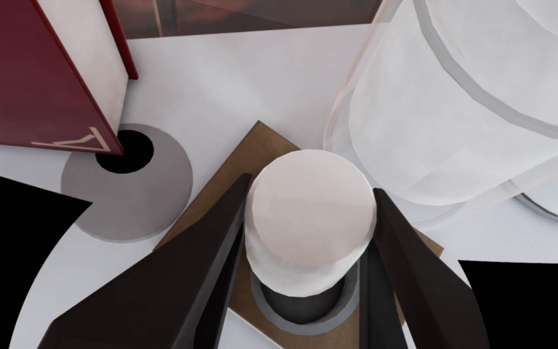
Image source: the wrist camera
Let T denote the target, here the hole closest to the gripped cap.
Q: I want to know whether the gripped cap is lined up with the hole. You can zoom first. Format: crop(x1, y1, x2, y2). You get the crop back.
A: crop(170, 109, 410, 349)
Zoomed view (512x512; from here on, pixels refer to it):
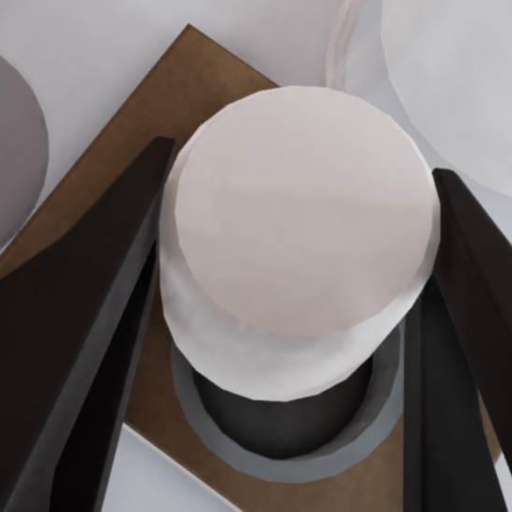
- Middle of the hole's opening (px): (296, 344)
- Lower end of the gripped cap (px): (278, 276)
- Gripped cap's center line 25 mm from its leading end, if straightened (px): (312, 242)
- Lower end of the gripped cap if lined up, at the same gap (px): (322, 330)
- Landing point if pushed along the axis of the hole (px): (258, 297)
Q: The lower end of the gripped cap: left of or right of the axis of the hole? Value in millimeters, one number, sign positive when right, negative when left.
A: -7
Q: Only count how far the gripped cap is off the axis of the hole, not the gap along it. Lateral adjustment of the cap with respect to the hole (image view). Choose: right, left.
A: Right
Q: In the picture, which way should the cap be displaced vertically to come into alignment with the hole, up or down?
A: Down
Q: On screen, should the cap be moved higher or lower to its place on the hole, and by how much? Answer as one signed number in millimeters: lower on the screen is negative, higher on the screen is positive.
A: -8 mm
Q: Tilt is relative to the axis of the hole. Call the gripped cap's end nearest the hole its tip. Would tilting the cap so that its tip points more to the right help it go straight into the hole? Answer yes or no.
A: no
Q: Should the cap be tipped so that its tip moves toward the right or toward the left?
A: Its tip should move toward the left.
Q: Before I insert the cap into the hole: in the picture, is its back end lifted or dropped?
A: Lifted
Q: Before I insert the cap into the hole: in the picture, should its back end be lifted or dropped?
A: Dropped
